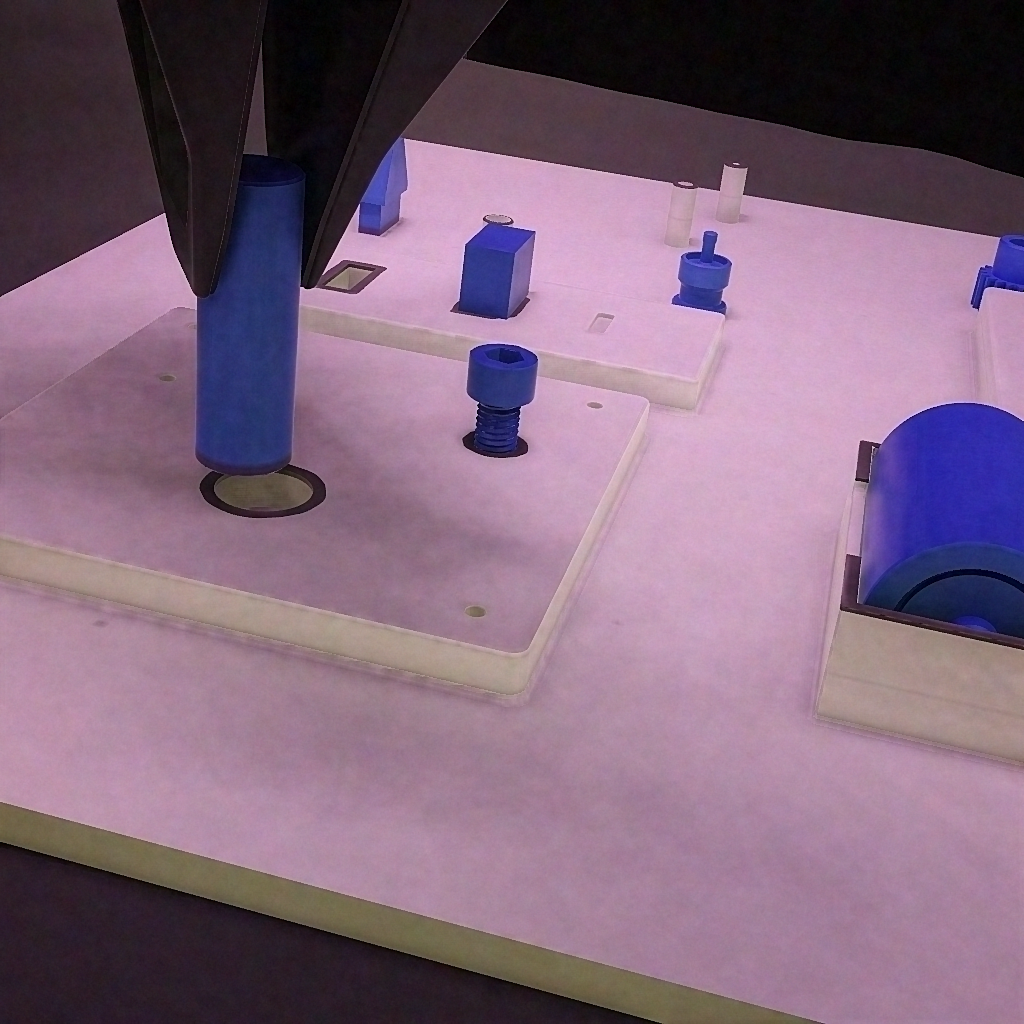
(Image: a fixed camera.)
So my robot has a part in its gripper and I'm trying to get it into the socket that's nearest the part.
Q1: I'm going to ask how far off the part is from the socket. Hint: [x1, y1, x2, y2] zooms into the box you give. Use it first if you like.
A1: [50, 80, 640, 670]
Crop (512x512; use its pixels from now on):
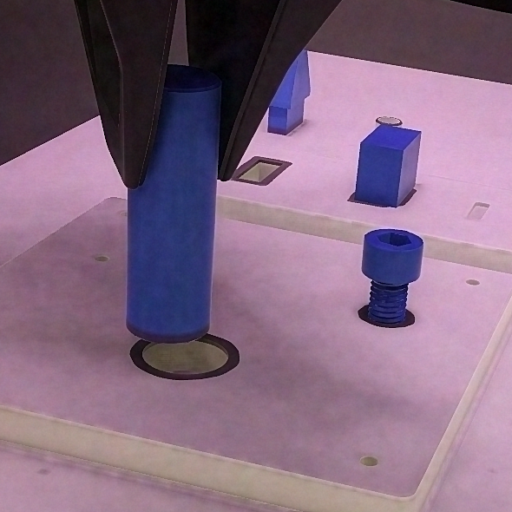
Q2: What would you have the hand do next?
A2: Shift the part 3.5 mm right and 4.6 mm to the far side. Then slide it straight in.
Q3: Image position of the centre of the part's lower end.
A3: (168, 326)
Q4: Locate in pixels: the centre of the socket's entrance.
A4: (185, 354)
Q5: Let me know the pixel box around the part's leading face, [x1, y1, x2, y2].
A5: [125, 308, 210, 345]
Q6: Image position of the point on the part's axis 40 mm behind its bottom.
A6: (174, 127)
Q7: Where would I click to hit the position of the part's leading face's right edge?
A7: (210, 328)
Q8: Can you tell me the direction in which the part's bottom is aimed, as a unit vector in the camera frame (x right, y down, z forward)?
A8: [-0.12, 0.87, 0.47]
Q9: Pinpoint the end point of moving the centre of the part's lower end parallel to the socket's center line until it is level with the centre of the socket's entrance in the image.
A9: (167, 364)
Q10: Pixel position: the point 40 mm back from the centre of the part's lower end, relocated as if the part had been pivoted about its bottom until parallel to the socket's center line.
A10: (172, 126)
